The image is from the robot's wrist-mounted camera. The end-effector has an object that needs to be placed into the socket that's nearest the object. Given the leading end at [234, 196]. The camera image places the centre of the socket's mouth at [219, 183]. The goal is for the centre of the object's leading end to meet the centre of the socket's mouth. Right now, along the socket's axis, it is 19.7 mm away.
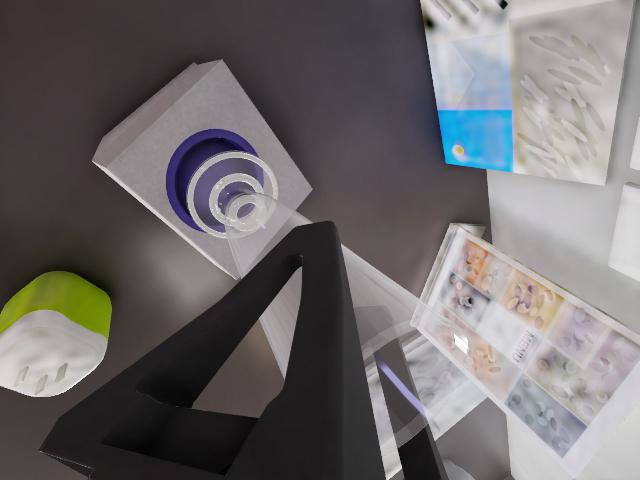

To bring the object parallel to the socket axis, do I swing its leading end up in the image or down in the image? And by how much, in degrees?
Down, 13°

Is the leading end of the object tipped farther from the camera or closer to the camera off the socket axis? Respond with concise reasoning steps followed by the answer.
Leading end at [234, 196]
50 mm back along its center line: [263, 233]
If it were straight, that would be at [284, 214]
The difference has a component of 11.7 px closer to the camera
At about 1.71 px/mm, that's 11.7 / 1.71 = 6.8 mm
Its rear end leans asin(6.8 / 50) = 8° that way, so its leading end points farther from the camera
Answer: Farther
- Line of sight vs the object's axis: 25°
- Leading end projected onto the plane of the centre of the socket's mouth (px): [218, 190]
